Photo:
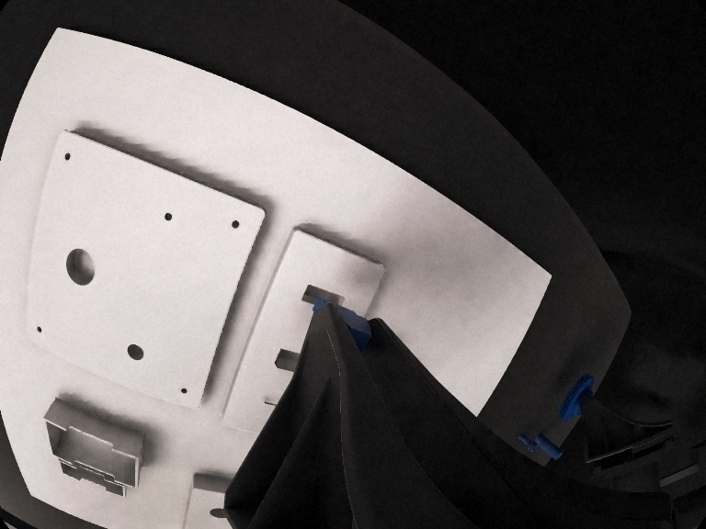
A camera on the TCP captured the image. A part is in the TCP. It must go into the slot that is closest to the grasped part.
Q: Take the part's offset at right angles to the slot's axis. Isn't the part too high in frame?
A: Yes
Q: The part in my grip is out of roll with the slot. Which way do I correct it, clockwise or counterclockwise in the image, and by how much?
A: Counterclockwise, by 4.8°.
